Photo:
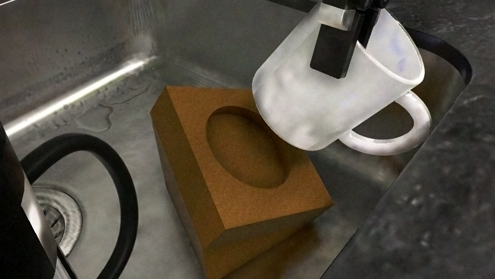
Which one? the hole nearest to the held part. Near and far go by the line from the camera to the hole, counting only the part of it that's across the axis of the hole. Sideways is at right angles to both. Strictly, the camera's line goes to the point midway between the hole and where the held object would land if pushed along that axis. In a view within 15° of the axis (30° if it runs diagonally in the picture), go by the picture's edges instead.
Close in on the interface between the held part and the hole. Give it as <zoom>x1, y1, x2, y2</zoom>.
<zoom>160, 0, 410, 250</zoom>
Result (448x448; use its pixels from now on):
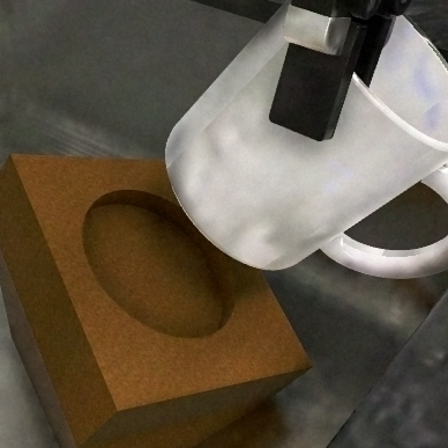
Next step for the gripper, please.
Tilt the held part's back end 5° left, pivoting on its leading end. Move the held part 4 mm left and 19 mm towards the camera. Then guide it straight in.
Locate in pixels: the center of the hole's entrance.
[162, 260]
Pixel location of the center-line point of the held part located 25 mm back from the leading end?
[274, 160]
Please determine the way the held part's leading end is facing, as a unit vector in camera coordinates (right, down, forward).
[-0.57, 0.51, 0.65]
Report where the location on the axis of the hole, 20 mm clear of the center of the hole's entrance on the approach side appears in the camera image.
[187, 233]
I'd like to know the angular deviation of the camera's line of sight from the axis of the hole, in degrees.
50
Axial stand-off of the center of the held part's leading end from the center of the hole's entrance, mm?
38 mm
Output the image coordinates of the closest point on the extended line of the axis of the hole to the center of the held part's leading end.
[210, 207]
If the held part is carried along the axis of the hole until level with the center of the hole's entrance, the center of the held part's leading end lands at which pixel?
[187, 246]
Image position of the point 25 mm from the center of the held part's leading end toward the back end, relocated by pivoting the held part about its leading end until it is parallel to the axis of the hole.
[270, 156]
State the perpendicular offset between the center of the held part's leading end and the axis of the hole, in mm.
20
